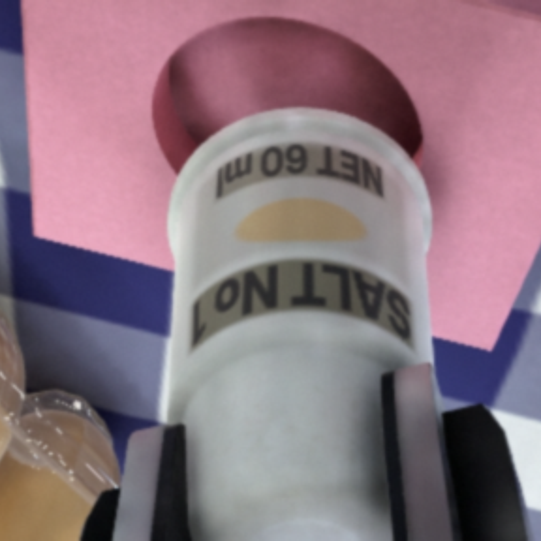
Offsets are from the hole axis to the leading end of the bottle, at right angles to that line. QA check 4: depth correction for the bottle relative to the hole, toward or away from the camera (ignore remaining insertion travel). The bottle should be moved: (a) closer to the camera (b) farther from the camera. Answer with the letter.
a

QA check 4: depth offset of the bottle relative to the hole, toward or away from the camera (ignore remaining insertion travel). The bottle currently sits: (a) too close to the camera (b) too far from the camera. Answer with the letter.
b

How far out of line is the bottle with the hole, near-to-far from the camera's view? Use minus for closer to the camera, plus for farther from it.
+10 mm

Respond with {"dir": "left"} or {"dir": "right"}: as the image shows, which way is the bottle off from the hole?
{"dir": "right"}

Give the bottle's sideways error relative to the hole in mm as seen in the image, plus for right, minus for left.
+7 mm

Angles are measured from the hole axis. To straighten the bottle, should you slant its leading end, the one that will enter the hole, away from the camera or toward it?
toward

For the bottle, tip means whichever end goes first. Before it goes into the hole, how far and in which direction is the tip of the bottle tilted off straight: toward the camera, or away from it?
12° away from the camera

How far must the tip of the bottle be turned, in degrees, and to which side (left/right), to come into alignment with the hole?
9 degrees, right
